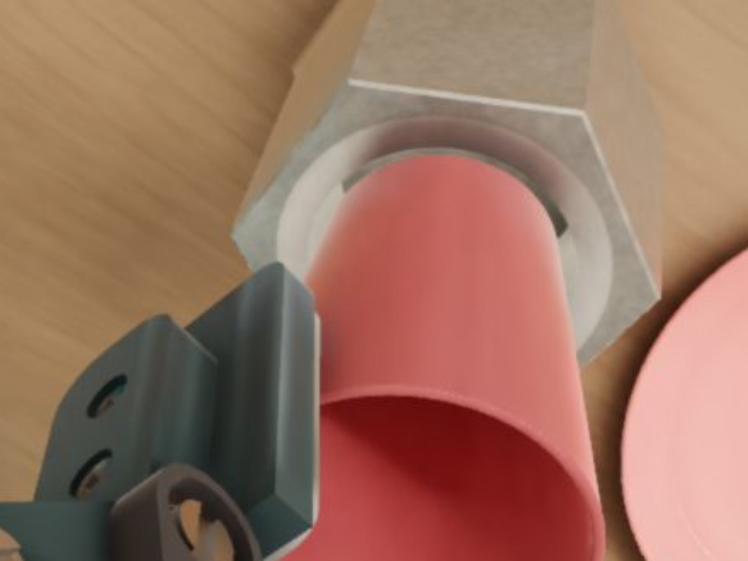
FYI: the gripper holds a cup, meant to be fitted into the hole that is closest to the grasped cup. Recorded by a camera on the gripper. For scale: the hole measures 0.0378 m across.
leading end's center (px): (439,255)
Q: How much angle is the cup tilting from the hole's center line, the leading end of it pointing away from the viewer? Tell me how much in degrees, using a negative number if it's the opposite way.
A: -0.3
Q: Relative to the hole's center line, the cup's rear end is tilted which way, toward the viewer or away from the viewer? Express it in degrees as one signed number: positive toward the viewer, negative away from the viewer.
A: -0.3
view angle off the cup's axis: 34.2 degrees
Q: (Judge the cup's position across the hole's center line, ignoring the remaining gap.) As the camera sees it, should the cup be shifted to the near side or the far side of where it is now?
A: the far side
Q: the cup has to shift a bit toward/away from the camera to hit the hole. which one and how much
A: away, 7.0 mm
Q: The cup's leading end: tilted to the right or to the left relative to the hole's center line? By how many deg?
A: left, 2.8 degrees
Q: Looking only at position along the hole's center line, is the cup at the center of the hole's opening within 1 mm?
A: no
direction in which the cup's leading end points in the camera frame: [0.16, -0.66, 0.74]
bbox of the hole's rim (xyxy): [308, 147, 577, 374]
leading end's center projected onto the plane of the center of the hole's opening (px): (446,225)
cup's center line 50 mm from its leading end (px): (405,517)
